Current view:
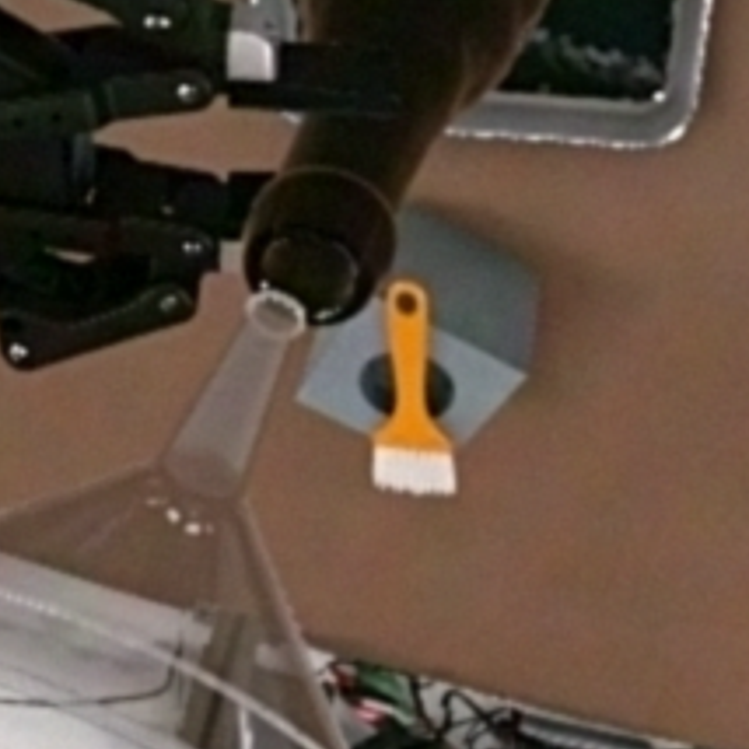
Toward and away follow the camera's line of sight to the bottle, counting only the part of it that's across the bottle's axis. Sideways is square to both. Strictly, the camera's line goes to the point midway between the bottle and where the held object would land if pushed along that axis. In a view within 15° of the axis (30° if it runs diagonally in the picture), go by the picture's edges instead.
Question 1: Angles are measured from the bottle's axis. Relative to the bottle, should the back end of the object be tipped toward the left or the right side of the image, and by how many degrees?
Toward the right side, 4 degrees
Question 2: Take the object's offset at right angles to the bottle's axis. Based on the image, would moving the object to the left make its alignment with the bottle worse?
Yes
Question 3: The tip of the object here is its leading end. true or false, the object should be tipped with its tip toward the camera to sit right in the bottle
false
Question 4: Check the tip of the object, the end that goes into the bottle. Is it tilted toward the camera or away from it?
Toward the camera
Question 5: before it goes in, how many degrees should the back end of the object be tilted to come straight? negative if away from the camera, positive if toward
+2°
